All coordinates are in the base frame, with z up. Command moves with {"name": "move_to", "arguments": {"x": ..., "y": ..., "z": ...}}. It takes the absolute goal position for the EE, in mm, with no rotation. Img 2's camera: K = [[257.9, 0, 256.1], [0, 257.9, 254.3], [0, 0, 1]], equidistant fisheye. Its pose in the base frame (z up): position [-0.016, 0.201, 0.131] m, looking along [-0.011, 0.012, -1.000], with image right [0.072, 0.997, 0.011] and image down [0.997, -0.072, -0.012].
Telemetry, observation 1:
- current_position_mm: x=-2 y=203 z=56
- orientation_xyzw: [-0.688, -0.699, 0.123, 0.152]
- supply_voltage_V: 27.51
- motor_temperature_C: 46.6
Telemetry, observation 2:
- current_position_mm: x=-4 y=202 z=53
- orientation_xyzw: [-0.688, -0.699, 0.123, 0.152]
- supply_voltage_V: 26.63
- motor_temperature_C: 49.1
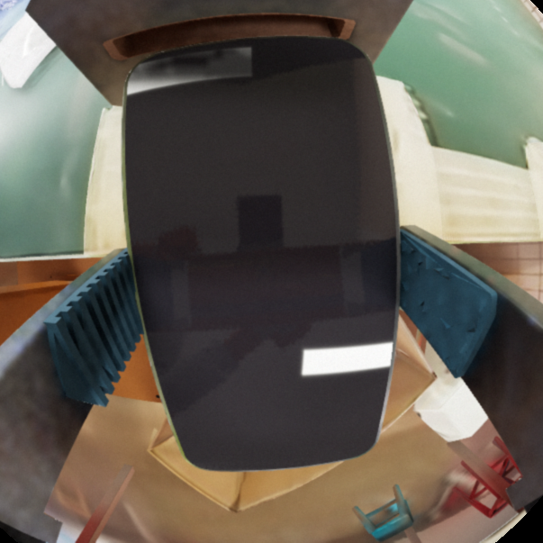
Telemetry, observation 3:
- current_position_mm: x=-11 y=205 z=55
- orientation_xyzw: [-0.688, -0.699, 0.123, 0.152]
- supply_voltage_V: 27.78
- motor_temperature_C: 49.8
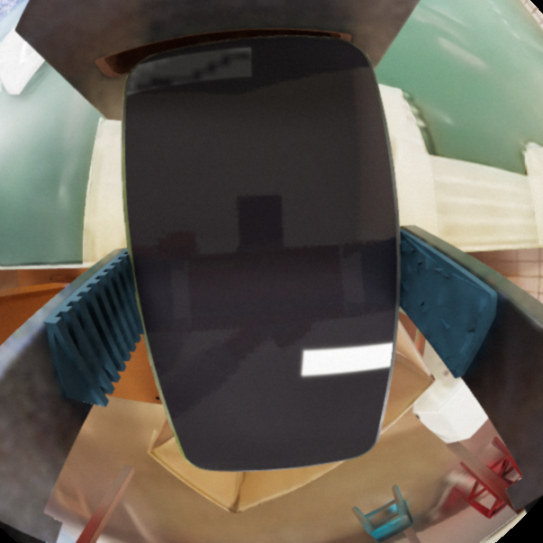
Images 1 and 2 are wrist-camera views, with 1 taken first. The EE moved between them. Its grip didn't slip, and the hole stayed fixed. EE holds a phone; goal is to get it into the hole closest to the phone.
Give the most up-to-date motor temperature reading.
49.8 C
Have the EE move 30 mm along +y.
{"name": "move_to", "arguments": {"x": -11, "y": 235, "z": 55}}
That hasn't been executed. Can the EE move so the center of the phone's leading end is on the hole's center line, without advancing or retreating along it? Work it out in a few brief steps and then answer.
Now at x=-11 y=205 z=55
Move by x=0 y=-9 z=-1
x: -11 + 0 = -11
y: 205 - 9 = 196
z: 55 - 1 = 54
Final answer: {"name": "move_to", "arguments": {"x": -11, "y": 196, "z": 54}}
